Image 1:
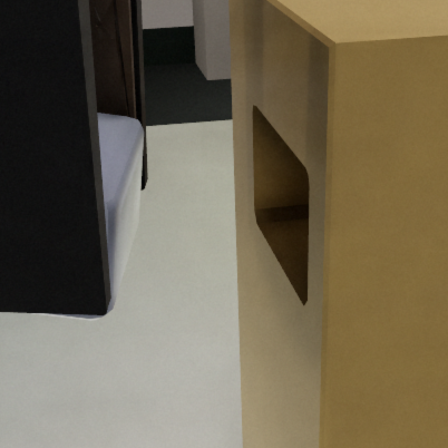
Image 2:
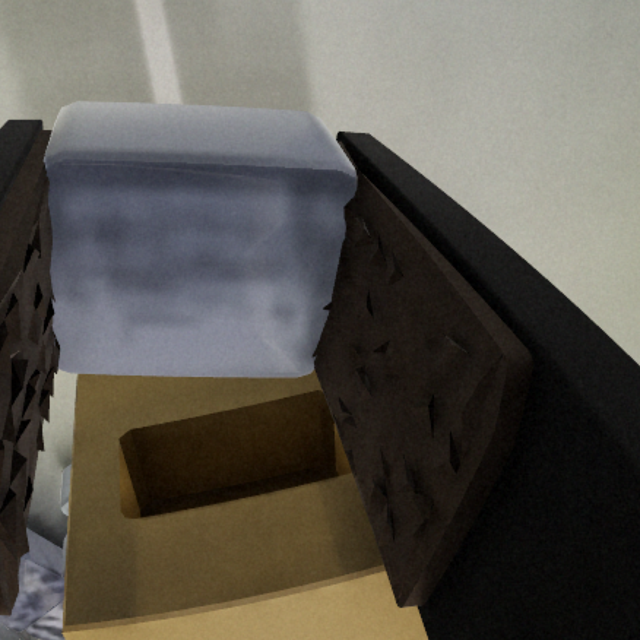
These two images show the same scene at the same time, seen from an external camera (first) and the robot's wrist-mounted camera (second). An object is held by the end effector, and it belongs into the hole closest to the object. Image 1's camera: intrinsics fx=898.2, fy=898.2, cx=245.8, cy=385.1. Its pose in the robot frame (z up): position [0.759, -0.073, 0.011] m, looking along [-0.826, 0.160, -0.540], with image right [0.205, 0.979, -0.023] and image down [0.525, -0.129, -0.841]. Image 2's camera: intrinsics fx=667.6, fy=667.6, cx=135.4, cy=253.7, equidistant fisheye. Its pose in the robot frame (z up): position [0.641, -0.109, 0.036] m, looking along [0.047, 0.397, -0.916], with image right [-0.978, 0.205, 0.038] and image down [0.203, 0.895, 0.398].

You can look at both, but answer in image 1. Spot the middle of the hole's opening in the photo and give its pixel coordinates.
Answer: x=277, y=199

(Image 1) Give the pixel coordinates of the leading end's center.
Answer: x=129, y=215

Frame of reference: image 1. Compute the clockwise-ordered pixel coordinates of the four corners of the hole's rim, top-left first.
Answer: x=252, y=100, x=309, y=172, x=307, y=312, x=254, y=219

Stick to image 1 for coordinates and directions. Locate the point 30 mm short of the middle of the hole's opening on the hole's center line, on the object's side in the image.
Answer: x=71, y=220

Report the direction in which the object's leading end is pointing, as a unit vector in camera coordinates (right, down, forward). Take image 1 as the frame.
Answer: [0.99, 0.12, 0.05]

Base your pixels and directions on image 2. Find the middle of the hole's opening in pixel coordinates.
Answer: x=234, y=451

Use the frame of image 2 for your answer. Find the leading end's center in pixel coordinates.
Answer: x=181, y=335

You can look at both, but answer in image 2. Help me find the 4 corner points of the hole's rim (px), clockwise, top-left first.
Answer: x=118, y=431, x=329, y=387, x=368, y=468, x=121, y=521

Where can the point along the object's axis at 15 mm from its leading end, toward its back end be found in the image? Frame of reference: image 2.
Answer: x=190, y=231

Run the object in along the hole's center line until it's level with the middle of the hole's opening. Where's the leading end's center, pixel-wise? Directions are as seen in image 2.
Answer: x=207, y=463

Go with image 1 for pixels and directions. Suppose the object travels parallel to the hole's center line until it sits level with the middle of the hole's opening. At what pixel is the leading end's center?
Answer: x=284, y=199

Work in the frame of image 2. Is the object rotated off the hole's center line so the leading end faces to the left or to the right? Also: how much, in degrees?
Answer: 13 degrees left

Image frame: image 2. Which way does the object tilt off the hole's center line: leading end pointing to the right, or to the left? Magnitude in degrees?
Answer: 13 degrees left

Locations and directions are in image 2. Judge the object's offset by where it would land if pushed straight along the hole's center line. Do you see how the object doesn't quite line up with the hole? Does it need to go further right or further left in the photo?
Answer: It needs to go further right.

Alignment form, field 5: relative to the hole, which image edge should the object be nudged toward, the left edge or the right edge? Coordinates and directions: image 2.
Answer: Right edge

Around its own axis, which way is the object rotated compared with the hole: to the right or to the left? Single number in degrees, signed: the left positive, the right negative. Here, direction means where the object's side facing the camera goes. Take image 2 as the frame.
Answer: +3

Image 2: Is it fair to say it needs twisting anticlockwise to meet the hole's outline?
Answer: Yes

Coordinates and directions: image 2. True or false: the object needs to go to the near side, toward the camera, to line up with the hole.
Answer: False

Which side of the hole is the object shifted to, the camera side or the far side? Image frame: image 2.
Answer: The camera side, 2 mm.

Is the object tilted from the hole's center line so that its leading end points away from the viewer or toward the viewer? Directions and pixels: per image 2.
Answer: Away

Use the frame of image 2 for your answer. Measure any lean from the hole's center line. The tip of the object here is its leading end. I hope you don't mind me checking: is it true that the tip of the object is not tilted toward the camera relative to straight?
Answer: Yes
